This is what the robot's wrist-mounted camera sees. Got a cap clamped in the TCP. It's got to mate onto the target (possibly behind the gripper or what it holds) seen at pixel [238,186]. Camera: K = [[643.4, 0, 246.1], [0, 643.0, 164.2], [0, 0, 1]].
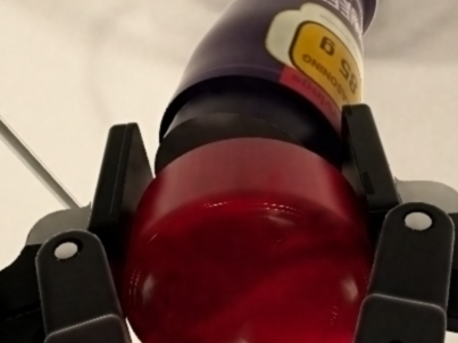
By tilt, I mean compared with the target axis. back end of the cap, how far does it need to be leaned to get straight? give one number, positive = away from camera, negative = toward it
+13°
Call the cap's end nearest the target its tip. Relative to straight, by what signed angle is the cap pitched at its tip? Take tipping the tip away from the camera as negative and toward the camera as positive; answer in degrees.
-13°
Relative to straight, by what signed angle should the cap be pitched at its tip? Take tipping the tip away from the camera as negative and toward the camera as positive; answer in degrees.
+13°
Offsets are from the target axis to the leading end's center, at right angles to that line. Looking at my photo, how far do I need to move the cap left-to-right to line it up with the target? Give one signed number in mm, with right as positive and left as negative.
-6.3 mm
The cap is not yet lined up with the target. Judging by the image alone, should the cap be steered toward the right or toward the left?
Toward the left
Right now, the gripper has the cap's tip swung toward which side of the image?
Left
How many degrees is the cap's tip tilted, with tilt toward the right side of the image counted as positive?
-11°
